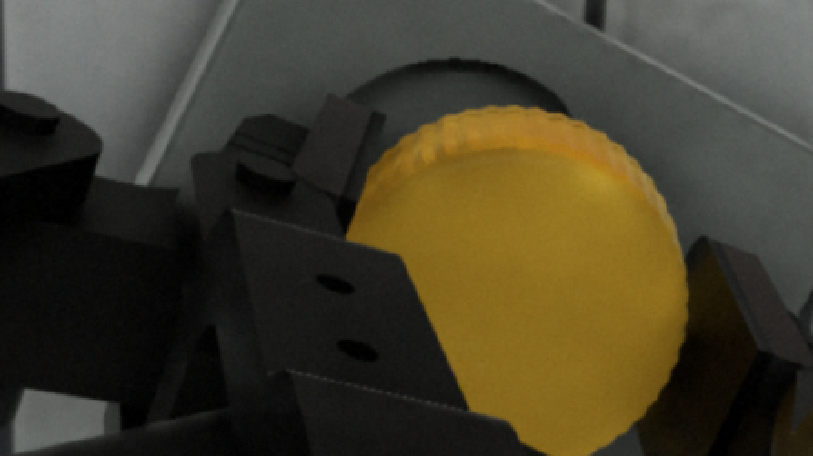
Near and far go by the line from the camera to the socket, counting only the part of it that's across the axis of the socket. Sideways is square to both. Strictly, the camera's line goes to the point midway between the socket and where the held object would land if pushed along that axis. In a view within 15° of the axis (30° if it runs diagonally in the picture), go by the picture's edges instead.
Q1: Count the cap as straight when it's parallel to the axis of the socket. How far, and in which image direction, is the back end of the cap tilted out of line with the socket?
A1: 9° to the left

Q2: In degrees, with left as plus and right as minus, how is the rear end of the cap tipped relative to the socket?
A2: +9°

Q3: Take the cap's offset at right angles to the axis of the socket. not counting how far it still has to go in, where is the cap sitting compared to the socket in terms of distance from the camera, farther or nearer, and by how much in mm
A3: farther, 2.0 mm

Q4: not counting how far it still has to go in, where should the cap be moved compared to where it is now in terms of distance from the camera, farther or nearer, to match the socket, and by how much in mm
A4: nearer, 2.0 mm

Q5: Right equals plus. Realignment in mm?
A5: -2.8 mm
